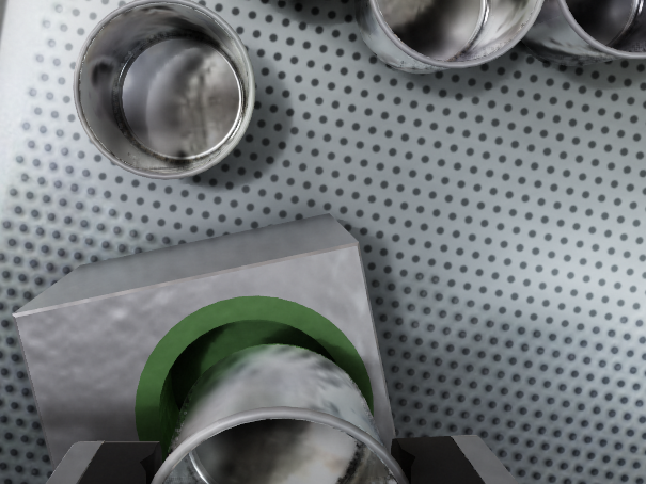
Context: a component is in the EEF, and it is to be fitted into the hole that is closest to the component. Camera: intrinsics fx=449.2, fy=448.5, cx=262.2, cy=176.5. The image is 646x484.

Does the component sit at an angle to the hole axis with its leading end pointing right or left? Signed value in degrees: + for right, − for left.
1
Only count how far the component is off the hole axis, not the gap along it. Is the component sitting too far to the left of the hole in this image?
No
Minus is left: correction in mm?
-4.0 mm
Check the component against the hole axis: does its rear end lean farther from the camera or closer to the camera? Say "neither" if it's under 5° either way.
neither
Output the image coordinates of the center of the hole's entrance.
[254, 411]
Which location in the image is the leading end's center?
[274, 428]
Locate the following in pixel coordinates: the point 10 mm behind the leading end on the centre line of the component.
[276, 467]
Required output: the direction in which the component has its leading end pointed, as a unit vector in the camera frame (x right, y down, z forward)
[-0.01, -0.15, 0.99]
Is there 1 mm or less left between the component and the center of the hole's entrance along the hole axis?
no
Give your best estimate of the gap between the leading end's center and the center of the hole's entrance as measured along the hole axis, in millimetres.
5.8 mm
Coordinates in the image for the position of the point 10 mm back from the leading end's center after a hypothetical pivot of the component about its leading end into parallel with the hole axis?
[276, 464]
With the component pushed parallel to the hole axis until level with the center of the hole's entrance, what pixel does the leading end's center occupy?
[273, 411]
